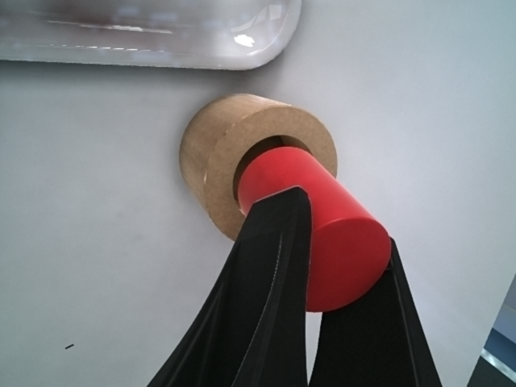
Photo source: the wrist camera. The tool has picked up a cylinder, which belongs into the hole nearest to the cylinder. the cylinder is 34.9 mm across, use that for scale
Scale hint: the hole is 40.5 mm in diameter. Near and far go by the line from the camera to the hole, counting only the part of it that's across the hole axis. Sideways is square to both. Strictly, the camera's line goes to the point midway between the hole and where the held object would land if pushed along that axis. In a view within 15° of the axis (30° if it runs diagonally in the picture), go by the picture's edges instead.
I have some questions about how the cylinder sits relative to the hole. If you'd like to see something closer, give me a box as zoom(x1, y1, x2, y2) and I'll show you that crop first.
zoom(160, 90, 400, 330)
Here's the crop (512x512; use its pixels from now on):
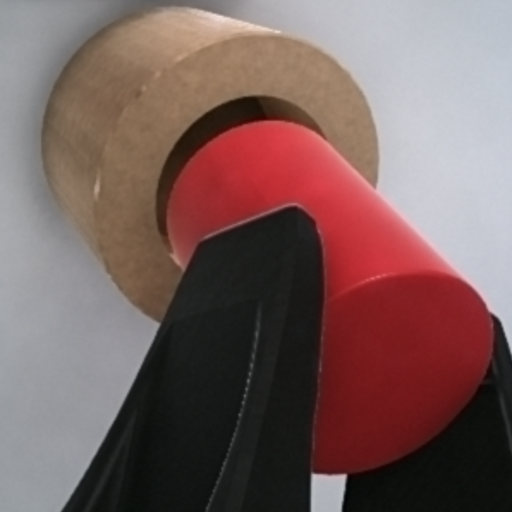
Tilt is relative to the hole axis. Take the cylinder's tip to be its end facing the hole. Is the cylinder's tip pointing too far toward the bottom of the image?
No
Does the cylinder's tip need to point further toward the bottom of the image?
Yes
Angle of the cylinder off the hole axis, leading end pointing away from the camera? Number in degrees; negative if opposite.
0.7
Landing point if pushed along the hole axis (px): (228, 186)
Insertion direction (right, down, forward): [-0.41, -0.34, 0.85]
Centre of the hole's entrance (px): (248, 194)
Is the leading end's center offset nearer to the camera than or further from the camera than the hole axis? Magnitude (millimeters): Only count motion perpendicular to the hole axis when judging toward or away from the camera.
Nearer, 5 mm
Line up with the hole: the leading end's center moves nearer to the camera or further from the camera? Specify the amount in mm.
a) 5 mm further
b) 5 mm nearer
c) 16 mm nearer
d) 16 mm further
a
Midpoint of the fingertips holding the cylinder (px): (343, 300)
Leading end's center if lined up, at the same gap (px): (278, 215)
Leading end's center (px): (257, 207)
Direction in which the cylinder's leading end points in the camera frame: [-0.28, -0.49, 0.83]
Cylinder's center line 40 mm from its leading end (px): (350, 340)
